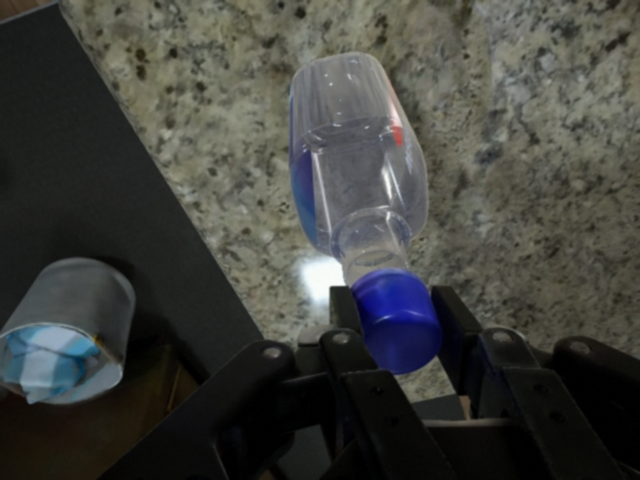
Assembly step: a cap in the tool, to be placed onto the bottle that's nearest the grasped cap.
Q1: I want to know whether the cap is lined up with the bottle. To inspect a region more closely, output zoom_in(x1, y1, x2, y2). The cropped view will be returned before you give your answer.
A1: zoom_in(290, 220, 480, 410)
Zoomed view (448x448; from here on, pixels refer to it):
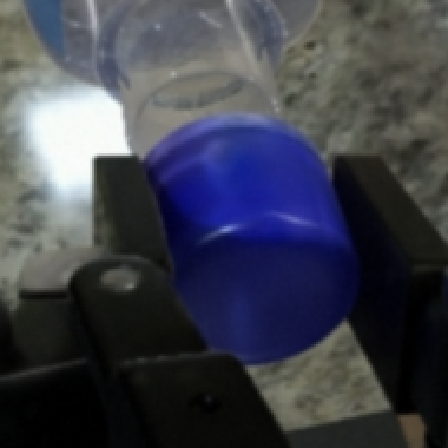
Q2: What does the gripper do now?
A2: Tilt the cap's rear end 6° further from the camera, pivoting on its leading end. Move the cap 2 mm to the left and 7 mm nearer to the camera. Then slide it straight on.
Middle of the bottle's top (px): [204, 127]
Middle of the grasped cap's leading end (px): [228, 191]
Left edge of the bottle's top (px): [126, 143]
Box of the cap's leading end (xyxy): [130, 111, 326, 264]
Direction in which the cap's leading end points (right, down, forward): [-0.04, -0.53, 0.84]
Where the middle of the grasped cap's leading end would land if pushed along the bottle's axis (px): [221, 156]
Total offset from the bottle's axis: 7 mm
